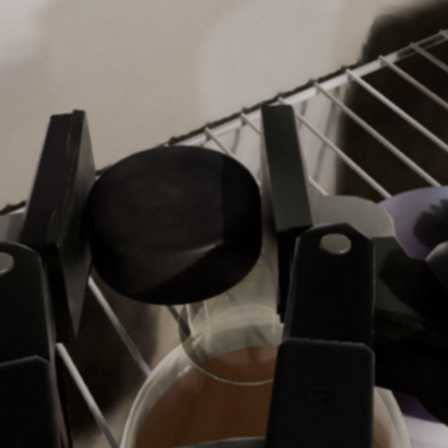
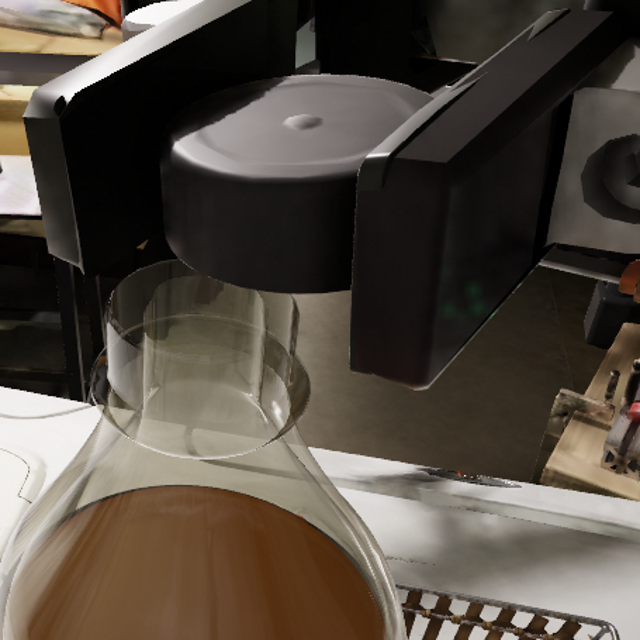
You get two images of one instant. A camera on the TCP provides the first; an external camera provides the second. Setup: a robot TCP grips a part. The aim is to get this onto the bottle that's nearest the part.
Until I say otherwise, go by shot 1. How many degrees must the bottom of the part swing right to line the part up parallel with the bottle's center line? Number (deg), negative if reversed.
3
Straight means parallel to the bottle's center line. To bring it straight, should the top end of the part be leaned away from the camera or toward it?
Lean it 3 degrees toward the camera.
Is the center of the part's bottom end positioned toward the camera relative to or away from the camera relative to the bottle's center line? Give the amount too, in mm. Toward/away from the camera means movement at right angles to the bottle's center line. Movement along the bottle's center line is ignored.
1.6 mm toward
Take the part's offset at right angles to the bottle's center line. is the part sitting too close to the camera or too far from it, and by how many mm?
too close to the camera, 1.6 mm
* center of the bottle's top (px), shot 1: x=247, y=278
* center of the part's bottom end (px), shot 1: x=177, y=243
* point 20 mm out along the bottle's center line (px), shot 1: x=240, y=204
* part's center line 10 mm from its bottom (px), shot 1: x=174, y=200
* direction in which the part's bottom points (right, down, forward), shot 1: [-0.03, 0.81, 0.59]
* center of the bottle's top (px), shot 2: x=200, y=301
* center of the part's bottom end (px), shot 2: x=301, y=220
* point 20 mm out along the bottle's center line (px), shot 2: x=203, y=152
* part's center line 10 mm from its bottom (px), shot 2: x=302, y=135
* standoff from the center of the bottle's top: 14.0 mm
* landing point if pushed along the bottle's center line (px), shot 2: x=291, y=326
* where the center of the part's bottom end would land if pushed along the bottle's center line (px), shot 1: x=186, y=294
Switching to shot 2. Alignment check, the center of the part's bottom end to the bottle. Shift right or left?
left
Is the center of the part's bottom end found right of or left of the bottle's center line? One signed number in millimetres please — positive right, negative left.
11.2
